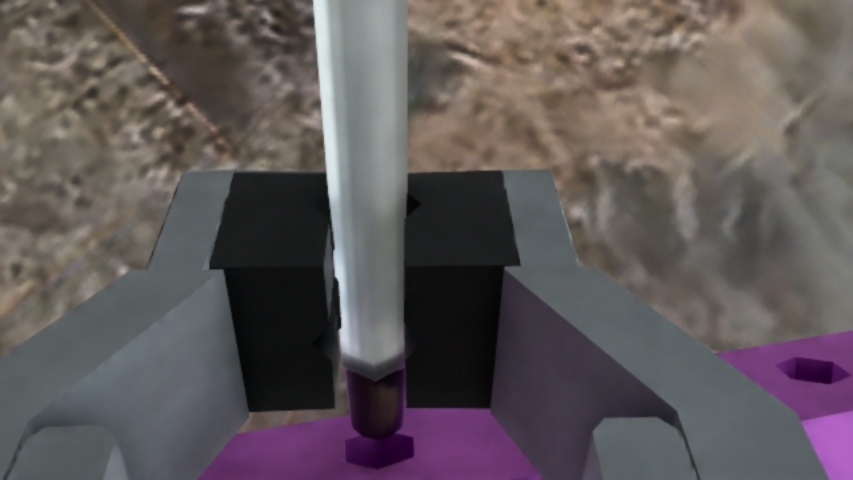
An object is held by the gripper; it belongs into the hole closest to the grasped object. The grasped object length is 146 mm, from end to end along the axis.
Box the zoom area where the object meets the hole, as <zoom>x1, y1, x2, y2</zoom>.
<zoom>240, 120, 600, 480</zoom>
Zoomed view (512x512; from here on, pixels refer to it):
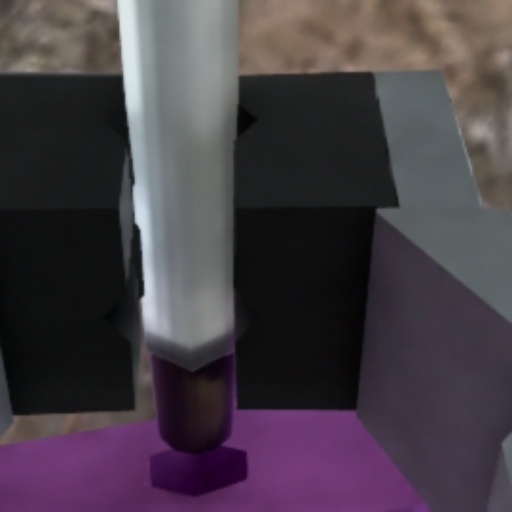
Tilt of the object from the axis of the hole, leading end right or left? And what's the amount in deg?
0.8° left
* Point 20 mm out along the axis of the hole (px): (183, 250)
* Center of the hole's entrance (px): (196, 467)
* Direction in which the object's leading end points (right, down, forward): [-0.02, 0.76, 0.66]
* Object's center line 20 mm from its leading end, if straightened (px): (182, 208)
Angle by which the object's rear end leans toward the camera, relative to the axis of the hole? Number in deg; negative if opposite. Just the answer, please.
27.3
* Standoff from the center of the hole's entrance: 4 mm
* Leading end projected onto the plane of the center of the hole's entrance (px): (198, 466)
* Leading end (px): (196, 428)
